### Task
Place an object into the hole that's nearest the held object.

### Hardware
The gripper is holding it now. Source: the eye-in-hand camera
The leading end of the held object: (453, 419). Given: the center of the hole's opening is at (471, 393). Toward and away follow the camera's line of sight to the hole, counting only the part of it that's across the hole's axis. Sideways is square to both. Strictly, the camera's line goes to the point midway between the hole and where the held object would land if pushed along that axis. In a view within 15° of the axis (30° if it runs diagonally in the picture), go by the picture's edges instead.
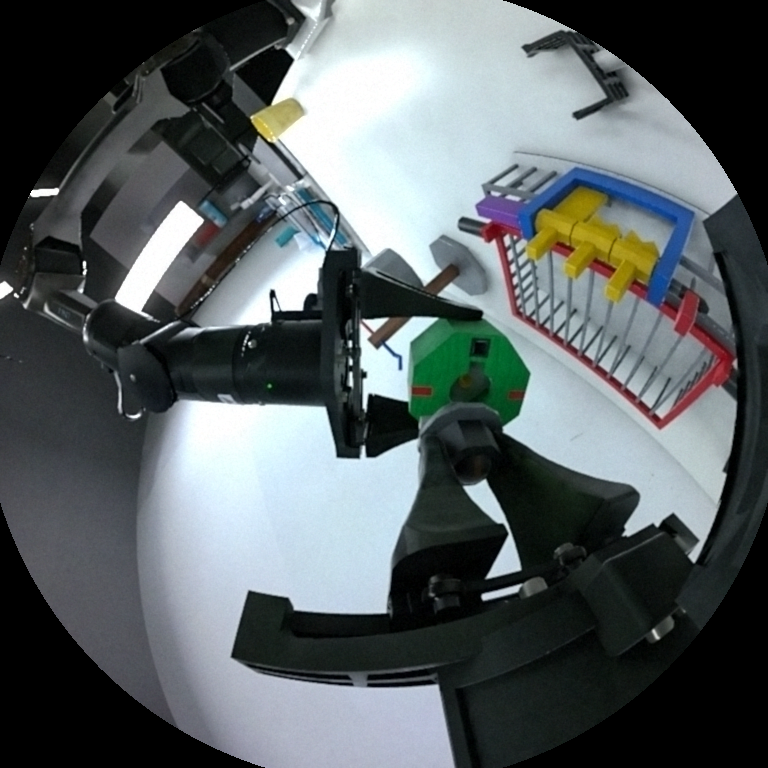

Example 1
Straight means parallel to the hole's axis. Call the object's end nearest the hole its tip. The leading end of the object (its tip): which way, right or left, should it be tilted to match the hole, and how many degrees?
Right, 2°
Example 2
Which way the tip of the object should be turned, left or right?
It should be turned to the right.
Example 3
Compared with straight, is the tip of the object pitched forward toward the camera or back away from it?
The tip is pitched forward toward the camera.
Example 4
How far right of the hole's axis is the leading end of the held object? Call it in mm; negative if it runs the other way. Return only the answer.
-13.7
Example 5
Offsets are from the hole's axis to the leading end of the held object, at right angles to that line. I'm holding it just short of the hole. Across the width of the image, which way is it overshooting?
To the left.
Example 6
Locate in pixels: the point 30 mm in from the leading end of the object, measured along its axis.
(470, 464)
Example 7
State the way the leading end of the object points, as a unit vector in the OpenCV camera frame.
[-0.06, -0.54, 0.84]
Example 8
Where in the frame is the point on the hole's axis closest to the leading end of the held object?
(478, 408)
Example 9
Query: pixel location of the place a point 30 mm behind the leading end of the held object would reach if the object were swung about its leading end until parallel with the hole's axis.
(465, 459)
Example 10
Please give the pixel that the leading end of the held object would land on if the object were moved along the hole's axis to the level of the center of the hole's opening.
(448, 403)
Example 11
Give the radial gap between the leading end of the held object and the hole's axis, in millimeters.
13.7 mm
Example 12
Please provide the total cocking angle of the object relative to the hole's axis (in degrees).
9°
